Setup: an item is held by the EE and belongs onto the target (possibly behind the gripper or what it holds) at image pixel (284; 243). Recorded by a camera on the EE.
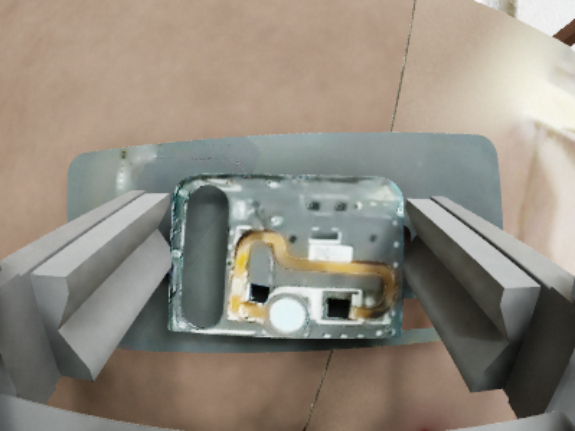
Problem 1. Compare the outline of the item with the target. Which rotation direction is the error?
Clockwise
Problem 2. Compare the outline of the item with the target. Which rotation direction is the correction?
Counterclockwise
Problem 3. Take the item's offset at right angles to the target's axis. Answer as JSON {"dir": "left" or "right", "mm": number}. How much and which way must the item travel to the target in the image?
{"dir": "left", "mm": 0.8}
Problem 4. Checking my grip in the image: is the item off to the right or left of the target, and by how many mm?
Right, 0.8 mm
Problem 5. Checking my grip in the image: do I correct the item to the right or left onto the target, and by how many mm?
Left, 0.8 mm
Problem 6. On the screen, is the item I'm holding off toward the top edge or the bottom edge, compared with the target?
bottom
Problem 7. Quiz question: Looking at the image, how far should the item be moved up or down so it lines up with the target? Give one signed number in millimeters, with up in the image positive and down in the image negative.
+3.3 mm
